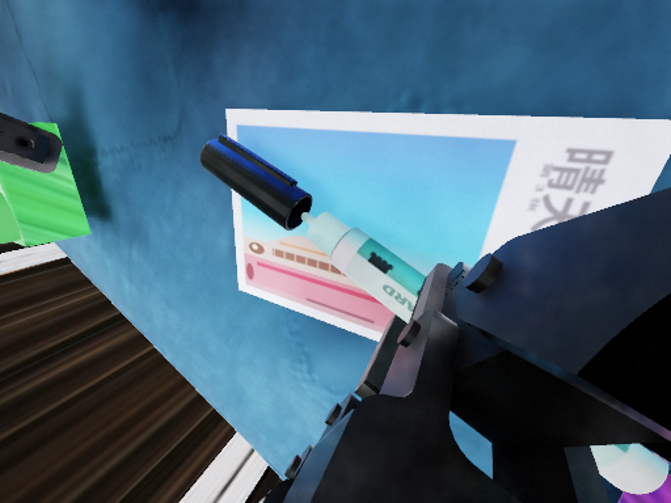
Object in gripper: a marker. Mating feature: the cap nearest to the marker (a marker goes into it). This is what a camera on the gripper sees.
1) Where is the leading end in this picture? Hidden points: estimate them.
[302, 214]

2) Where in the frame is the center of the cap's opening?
[299, 213]

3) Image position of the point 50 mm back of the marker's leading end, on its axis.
[414, 298]

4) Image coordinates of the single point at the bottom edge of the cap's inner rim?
[289, 228]

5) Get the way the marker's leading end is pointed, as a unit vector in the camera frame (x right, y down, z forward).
[-0.77, -0.59, 0.25]

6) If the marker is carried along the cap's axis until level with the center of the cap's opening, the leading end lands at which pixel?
[300, 212]

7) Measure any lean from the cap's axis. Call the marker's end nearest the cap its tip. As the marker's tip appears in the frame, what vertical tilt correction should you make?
Tip tilted down

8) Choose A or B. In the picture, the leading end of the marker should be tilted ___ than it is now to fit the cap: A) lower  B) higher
A

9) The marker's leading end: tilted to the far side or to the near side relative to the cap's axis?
Far side

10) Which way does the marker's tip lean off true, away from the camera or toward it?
Away
